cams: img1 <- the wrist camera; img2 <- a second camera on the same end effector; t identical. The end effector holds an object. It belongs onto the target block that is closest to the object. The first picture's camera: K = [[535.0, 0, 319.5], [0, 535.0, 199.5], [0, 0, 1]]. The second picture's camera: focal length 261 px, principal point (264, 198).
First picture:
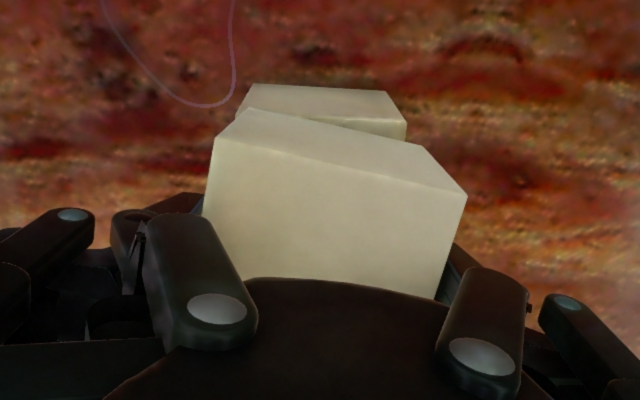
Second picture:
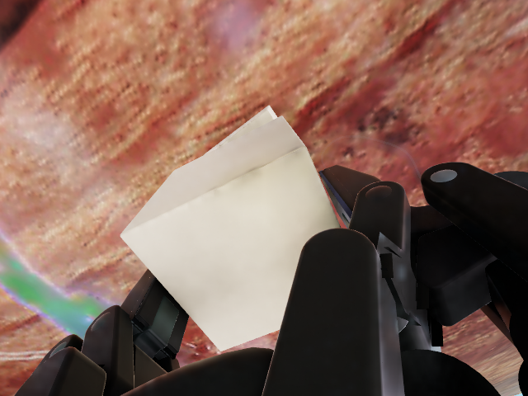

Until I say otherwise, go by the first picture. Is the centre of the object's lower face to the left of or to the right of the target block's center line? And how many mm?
0.1 mm right
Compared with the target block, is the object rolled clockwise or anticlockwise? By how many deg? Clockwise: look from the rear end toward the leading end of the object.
10 degrees clockwise
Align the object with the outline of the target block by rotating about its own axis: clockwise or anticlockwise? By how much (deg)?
10 degrees anticlockwise
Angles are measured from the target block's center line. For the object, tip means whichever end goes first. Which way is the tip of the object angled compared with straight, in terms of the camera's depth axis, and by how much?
Away from the camera, 5°
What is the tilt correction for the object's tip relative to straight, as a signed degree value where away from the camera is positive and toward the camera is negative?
-5°
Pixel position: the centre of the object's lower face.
(317, 207)
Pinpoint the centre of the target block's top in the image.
(316, 198)
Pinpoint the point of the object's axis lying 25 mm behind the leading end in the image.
(316, 233)
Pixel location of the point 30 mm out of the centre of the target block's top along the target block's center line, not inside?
(317, 233)
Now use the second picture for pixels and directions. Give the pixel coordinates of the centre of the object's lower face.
(254, 193)
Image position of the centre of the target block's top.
(255, 188)
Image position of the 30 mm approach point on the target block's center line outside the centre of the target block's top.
(251, 211)
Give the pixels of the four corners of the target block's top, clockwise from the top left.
(178, 176), (267, 108), (330, 201), (245, 253)
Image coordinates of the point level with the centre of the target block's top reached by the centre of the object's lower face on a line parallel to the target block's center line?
(255, 188)
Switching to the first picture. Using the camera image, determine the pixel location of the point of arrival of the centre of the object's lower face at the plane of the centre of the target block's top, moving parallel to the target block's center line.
(317, 198)
